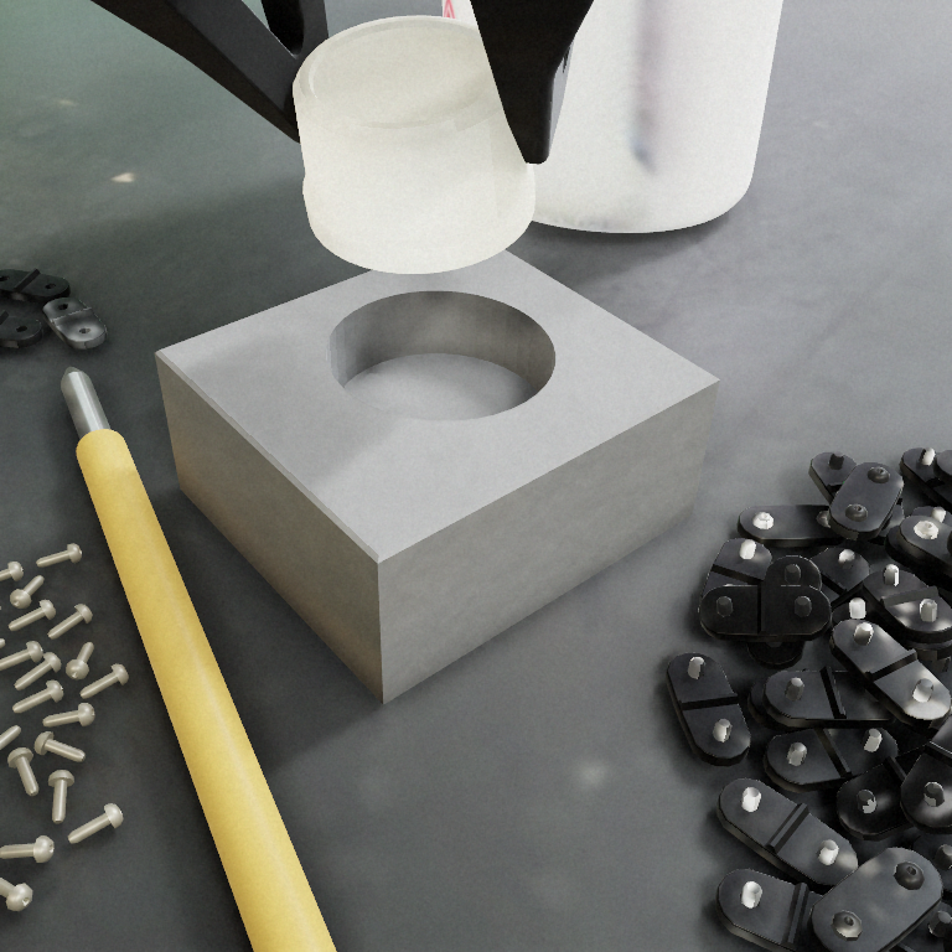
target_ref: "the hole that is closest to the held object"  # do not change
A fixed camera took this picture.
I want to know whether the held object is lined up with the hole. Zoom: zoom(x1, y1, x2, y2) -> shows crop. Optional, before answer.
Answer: zoom(90, 40, 610, 560)
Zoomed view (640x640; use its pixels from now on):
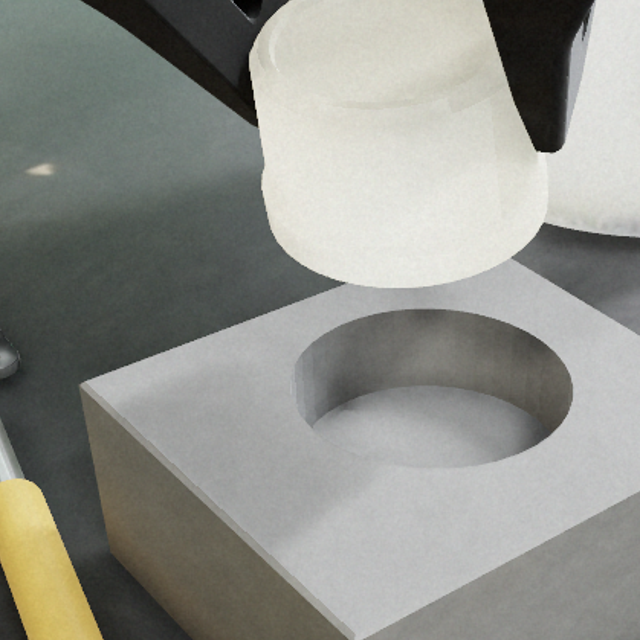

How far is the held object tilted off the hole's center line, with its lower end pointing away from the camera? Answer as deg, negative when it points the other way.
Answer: 9

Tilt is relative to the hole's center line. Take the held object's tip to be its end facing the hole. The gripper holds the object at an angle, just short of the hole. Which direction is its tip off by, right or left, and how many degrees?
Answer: Right, 6 degrees

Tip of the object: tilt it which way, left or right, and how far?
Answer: 6° to the left

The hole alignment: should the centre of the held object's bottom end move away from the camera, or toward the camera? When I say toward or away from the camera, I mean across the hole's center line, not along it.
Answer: Toward
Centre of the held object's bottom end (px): (407,203)
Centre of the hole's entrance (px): (432,382)
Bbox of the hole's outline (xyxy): [290, 308, 573, 468]
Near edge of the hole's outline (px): (432,469)
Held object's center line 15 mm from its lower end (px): (396,110)
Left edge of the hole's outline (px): (287,381)
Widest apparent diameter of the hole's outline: 283 px
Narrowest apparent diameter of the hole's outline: 160 px
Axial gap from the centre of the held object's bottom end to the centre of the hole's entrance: 29.1 mm
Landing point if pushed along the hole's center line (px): (408,375)
